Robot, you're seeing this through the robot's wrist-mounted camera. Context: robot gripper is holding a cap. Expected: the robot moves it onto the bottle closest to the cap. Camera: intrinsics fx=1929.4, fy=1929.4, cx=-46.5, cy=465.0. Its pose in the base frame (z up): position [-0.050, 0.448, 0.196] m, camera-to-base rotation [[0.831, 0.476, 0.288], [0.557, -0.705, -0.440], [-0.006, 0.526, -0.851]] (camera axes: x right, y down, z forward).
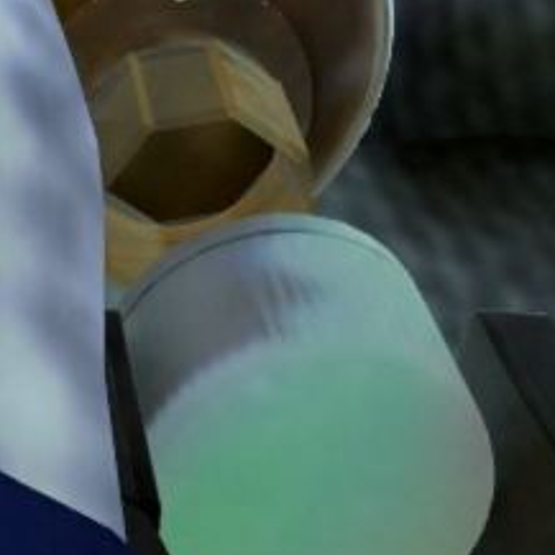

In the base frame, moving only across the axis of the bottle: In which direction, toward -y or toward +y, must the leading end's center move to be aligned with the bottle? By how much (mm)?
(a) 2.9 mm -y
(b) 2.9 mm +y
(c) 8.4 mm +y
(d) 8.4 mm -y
a
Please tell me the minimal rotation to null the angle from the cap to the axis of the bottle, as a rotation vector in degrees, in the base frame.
[-3, -2, 0]
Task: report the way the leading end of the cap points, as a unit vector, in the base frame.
[-0.04, 0.05, -1.00]
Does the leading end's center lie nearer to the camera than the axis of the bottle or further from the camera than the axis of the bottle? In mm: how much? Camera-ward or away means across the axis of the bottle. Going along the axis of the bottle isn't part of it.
nearer, 2.2 mm
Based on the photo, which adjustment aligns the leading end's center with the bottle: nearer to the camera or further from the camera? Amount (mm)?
further, 2.2 mm
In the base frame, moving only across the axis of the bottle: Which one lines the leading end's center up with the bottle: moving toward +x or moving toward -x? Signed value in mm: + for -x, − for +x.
-0.5
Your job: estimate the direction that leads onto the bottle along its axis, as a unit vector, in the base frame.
[0.00, 0.00, -1.00]
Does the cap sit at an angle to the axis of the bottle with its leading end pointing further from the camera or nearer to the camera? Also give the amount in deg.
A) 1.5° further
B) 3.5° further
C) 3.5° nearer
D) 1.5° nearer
C
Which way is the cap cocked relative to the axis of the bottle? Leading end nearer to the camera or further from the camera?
nearer
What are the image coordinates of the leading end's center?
[261, 360]
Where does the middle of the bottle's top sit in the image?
[203, 215]
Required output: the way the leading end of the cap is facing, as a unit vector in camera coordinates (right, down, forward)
[0.00, -0.58, 0.82]
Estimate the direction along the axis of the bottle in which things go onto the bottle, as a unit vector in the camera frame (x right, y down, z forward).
[0.01, -0.53, 0.85]
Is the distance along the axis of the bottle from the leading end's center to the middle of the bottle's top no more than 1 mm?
no
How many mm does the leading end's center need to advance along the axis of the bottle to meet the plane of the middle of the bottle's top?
38.2 mm
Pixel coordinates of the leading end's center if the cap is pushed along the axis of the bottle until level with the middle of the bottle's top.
[215, 192]
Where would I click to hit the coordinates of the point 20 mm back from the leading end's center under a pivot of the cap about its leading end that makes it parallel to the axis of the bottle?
[292, 476]
